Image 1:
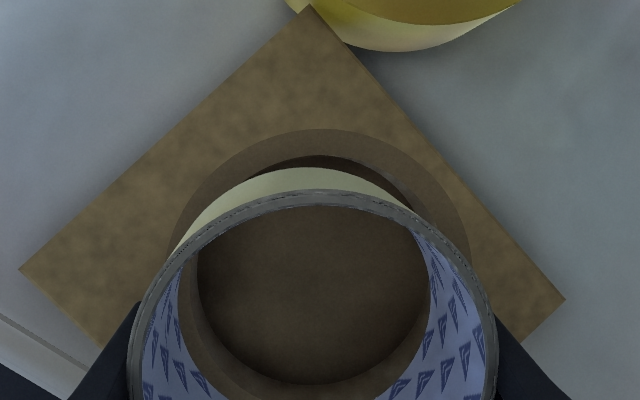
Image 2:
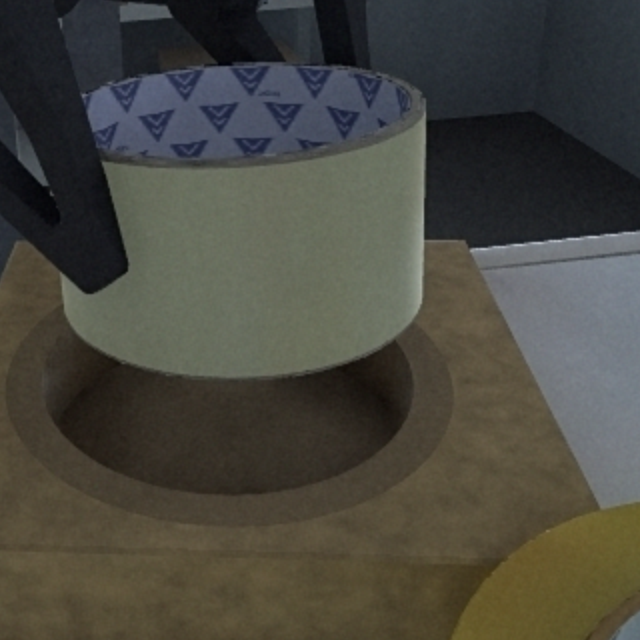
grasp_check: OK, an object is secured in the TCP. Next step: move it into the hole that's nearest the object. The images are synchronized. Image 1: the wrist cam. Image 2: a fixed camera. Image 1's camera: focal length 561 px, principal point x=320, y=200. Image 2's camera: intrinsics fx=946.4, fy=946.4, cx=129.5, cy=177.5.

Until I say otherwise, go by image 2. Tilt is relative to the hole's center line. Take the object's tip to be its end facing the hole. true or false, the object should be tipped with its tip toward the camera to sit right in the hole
false
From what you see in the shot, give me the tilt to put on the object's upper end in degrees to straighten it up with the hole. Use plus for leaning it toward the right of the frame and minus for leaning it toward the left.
2°
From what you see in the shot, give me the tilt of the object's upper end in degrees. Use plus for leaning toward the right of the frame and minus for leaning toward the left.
-2°
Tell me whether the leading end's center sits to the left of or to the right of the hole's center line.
right
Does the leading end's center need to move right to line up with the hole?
no
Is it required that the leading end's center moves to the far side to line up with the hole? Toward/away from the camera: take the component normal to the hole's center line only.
no
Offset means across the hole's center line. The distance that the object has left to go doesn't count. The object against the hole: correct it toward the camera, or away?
toward the camera
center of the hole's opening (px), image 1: x=322, y=285
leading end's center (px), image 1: x=306, y=304
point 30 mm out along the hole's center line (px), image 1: x=335, y=310
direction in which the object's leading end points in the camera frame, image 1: [-0.08, -0.16, 0.98]
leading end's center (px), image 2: x=239, y=289
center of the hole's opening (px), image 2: x=223, y=366
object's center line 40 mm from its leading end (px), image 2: x=230, y=126
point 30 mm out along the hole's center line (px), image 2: x=222, y=254
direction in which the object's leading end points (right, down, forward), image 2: [0.08, 0.94, 0.32]
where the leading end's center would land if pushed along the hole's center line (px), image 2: x=239, y=352
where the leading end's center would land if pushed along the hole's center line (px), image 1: x=301, y=290
